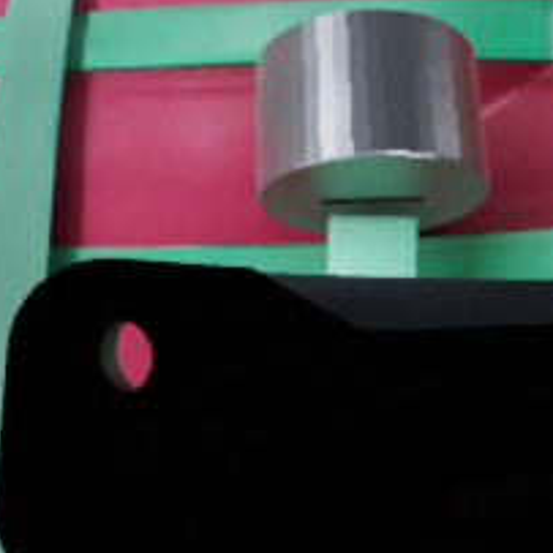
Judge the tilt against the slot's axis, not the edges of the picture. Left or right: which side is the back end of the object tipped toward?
Left

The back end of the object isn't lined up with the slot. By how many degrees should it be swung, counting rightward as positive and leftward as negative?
+4°

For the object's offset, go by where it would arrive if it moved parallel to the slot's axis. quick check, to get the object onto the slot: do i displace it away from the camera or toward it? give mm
toward the camera, 4.0 mm
